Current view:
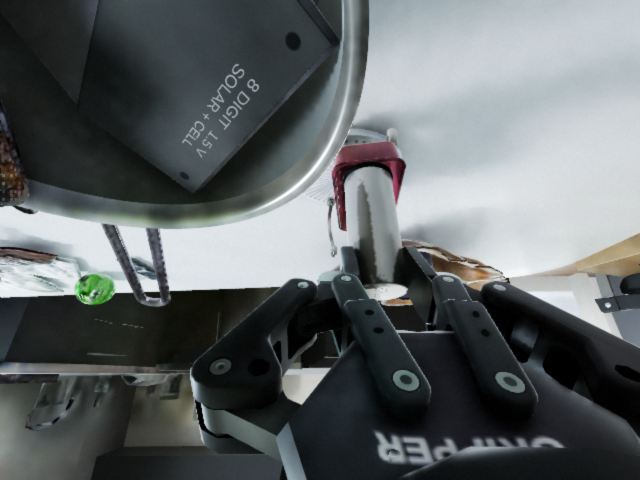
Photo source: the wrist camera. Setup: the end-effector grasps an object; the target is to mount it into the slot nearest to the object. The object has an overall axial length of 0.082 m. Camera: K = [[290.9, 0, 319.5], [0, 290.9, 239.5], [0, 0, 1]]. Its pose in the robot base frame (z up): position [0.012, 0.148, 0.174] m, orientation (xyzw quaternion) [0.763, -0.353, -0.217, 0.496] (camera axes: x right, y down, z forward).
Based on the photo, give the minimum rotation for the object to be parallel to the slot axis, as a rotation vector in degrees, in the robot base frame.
[3, -2, 0]
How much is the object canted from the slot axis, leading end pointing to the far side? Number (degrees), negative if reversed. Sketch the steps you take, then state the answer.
If it were straight, the object would be seen about 54° from end-on
It's seen about 50° from end-on
Its rear end leans 54 - 50 = 4° to the near side, so its leading end points to the far side
=> 4
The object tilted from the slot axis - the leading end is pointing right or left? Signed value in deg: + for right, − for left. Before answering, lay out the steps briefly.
Leading end at (367, 178)
50 mm back along its center line: (373, 241)
If it were straight, that would be at (374, 244)
The difference has a component of 0.2 px left
At about 1.66 px/mm, that's 0.2 / 1.66 = 0.1 mm
Its rear end leans asin(0.1 / 50) = 0° that way
=> 0
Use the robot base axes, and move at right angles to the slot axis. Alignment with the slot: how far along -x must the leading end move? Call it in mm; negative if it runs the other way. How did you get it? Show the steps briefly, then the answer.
Move right ≈ -2.1 mm, along [0.80, -0.61, 0.00]
Move to the far side ≈ 35.0 mm, along [-0.61, -0.80, 0.00]
x: -2.1 × 0.8 + 35.0 × -0.61 = -23.0 mm
=> 23.0
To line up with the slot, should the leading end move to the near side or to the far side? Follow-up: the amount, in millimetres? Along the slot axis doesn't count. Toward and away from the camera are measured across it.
35.0 mm to the far side
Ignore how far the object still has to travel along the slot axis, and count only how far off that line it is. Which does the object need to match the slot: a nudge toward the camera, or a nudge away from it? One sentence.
It needs a nudge away from the camera.
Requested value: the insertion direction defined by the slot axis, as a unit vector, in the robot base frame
[0.00, 0.00, -1.00]
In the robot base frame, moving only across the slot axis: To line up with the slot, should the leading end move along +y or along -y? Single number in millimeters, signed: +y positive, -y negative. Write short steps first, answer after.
Move right ≈ -2.1 mm, along [0.80, -0.61, 0.00]
Move to the far side ≈ 35.0 mm, along [-0.61, -0.80, 0.00]
y: -2.1 × -0.61 + 35.0 × -0.8 = -26.7 mm
=> -26.7
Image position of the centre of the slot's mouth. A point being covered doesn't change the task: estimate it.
(367, 202)
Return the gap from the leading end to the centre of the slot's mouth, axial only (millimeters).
1.7
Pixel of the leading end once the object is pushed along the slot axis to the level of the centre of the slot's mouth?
(367, 176)
